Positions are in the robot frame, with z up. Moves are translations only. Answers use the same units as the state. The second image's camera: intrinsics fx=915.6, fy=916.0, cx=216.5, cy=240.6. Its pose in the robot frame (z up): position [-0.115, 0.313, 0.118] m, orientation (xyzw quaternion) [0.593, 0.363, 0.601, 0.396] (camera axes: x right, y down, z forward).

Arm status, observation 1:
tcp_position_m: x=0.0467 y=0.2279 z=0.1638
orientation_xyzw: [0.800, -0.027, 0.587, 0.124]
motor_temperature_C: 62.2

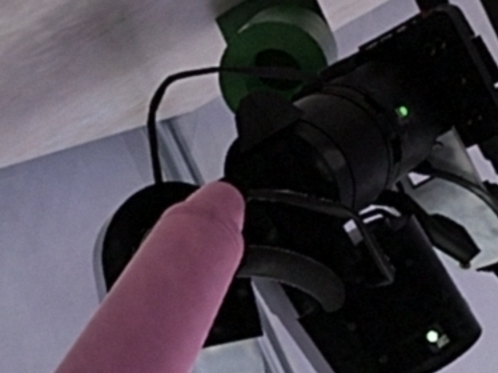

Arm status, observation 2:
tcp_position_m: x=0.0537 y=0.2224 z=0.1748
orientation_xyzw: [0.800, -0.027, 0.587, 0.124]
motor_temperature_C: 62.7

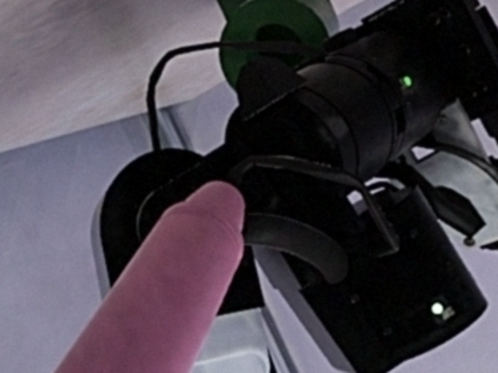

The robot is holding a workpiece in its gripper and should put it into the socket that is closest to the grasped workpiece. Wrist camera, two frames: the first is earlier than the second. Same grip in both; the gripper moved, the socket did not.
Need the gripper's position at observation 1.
x=0.0467 y=0.2279 z=0.1638
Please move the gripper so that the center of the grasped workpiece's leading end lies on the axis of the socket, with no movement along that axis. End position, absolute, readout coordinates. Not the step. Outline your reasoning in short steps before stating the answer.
Now at x=0.0537 y=0.2224 z=0.1748
Move by x=-0.0013 y=-0.0061 z=-0.0136
x: 0.0537 - 0.0013 = 0.0524
y: 0.2224 - 0.0061 = 0.2163
z: 0.1748 - 0.0136 = 0.1612
Final answer: x=0.0524 y=0.2163 z=0.1612
